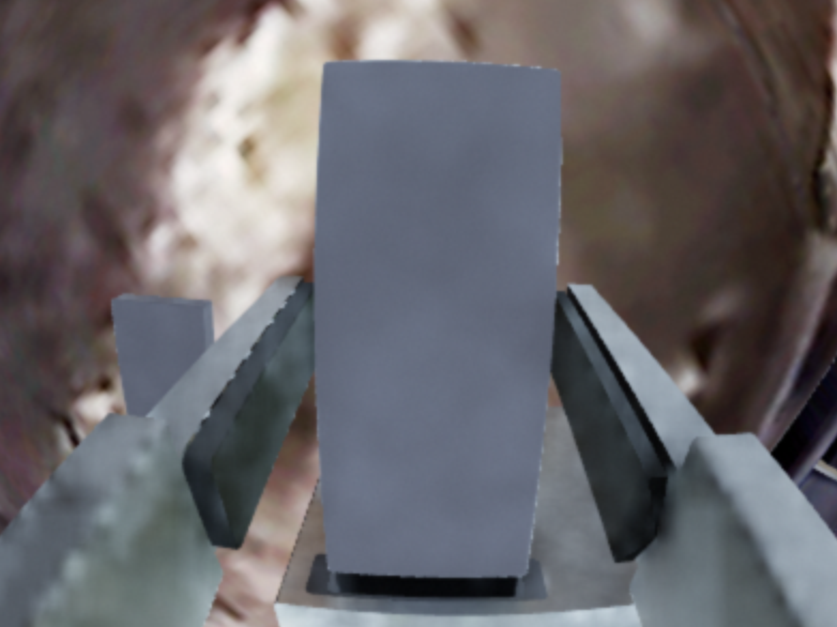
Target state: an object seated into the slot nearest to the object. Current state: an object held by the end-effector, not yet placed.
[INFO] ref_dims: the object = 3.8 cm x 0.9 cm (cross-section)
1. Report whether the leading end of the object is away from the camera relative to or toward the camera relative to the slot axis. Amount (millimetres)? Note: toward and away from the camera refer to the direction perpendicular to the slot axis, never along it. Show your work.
Leading end at (427, 564), slot at (426, 580)
Gap along the axis ≈ 3.9 mm
Pushed straight in, it lands at (427, 577)
Its miss has a component of 2.2 px away from the camera
Scale that way ≈ 3.51 px/mm
Offset = 2.2 / 3.51 = 0.6 mm
Answer: away, 0.6 mm

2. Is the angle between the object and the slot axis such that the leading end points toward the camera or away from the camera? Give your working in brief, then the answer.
Leading end at (427, 564)
50 mm back along its center line: (434, 309)
If it were straight, that would be at (433, 318)
The difference has a component of 11.8 px away from the camera
At about 1.8 px/mm, that's 11.8 / 1.8 = 6.6 mm
Its back end leans asin(6.6 / 50) = 8° that way, so its leading end points toward the camera
Answer: toward
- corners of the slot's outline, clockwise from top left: (334, 558), (519, 563), (526, 596), (326, 591)
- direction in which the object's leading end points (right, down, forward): [-0.03, 0.99, 0.17]
